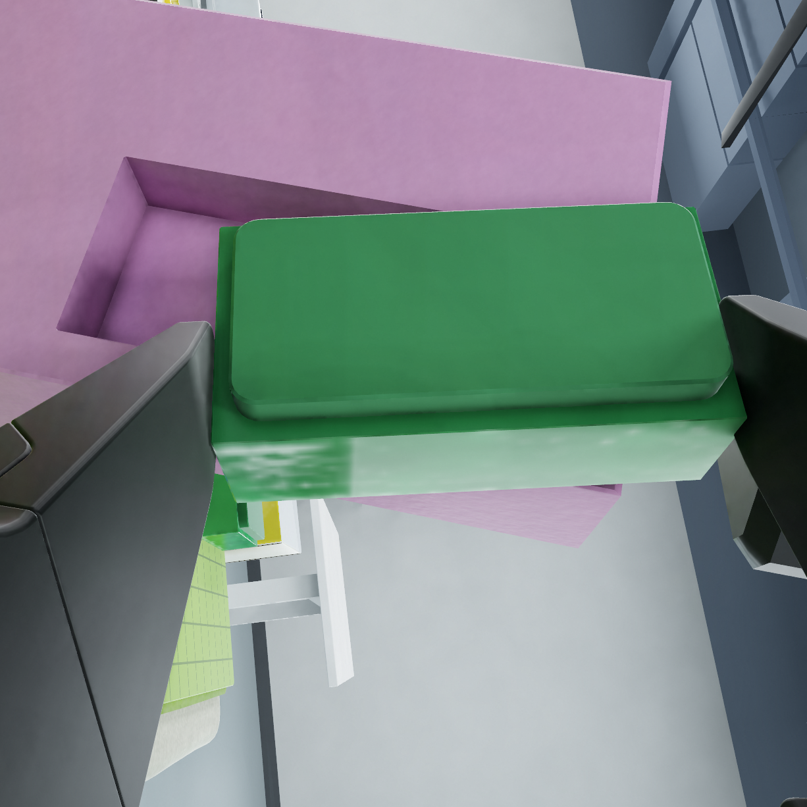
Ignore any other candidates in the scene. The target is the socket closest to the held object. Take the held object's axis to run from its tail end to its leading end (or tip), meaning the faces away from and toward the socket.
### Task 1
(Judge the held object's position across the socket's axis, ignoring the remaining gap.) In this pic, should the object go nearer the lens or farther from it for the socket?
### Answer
Farther
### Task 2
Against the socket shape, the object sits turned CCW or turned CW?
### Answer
CCW
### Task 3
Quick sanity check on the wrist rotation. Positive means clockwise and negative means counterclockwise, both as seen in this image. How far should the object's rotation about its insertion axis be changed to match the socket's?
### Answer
15°
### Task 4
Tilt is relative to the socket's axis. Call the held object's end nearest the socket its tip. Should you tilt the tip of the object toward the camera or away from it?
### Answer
away
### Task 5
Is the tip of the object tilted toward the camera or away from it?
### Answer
toward
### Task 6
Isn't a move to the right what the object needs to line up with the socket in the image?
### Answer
No
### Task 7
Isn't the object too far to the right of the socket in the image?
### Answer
Yes
